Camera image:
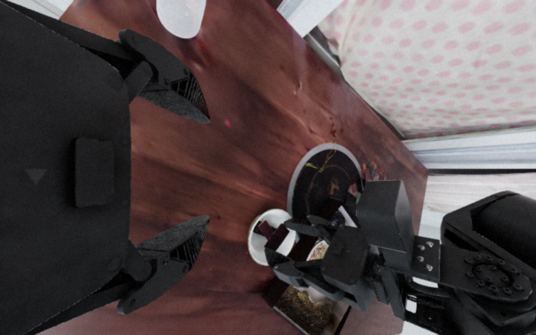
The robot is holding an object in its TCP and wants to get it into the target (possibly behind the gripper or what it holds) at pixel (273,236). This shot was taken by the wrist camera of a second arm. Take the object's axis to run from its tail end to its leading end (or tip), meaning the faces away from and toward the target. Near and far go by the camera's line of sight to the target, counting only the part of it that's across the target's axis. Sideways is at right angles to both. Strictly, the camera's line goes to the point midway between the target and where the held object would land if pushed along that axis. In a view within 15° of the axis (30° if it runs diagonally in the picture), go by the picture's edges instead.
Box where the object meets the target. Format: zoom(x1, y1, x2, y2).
zoom(220, 180, 330, 290)
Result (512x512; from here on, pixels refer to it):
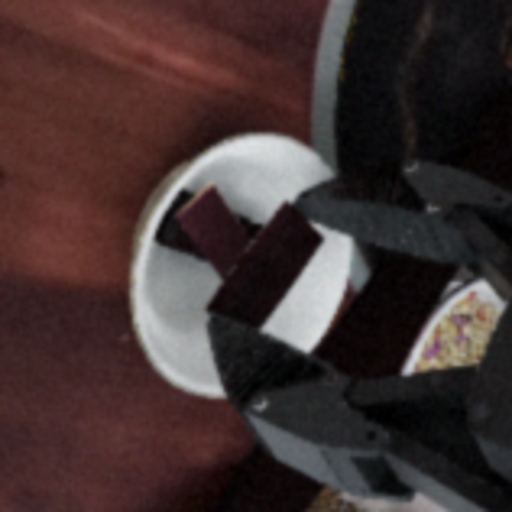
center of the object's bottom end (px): (265, 272)
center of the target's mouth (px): (250, 264)
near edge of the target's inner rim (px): (163, 209)
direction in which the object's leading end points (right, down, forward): [-0.36, 0.45, 0.82]
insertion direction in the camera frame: [-0.51, 0.00, 0.86]
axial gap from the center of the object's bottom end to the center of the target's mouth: 10.5 mm
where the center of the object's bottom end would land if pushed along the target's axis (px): (251, 264)

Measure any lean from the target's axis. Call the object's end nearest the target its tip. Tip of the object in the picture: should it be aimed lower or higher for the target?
higher

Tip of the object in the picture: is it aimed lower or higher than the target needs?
lower

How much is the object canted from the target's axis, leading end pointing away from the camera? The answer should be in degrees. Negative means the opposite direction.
+22

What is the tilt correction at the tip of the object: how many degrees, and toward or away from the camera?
22° toward the camera
